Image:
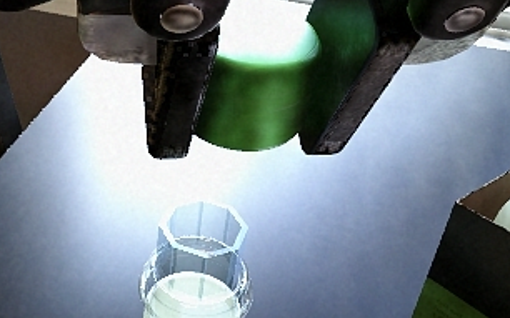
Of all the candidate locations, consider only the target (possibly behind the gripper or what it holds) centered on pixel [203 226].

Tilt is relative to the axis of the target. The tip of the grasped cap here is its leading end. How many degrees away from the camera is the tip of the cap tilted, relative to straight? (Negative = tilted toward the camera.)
5°

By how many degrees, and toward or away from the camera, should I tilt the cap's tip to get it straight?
5 degrees, toward the camera.

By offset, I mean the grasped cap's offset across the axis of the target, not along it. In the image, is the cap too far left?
No

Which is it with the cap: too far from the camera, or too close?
Too close to the camera, 3.8 mm.

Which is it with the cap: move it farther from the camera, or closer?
Move it farther from the camera, 3.8 mm.
